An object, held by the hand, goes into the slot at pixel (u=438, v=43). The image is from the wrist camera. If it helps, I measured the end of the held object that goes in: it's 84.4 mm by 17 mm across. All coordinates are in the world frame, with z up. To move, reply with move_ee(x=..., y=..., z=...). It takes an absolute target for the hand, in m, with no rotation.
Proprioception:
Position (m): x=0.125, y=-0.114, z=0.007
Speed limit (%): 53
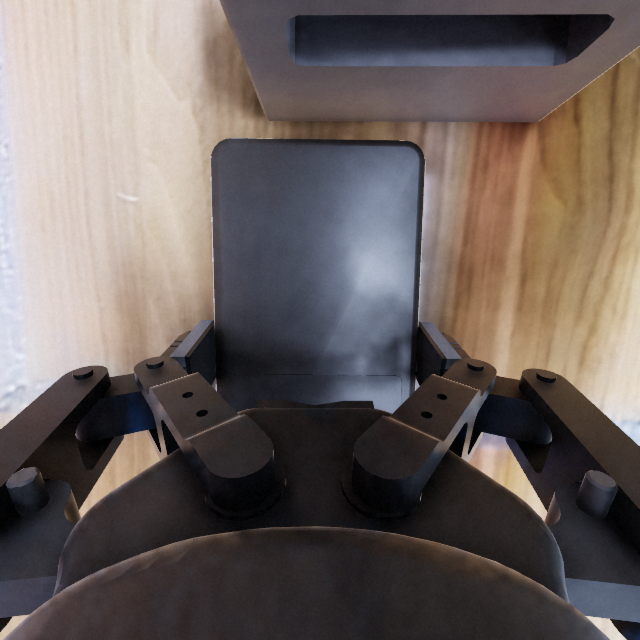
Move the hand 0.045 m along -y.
move_ee(x=0.125, y=-0.159, z=0.007)
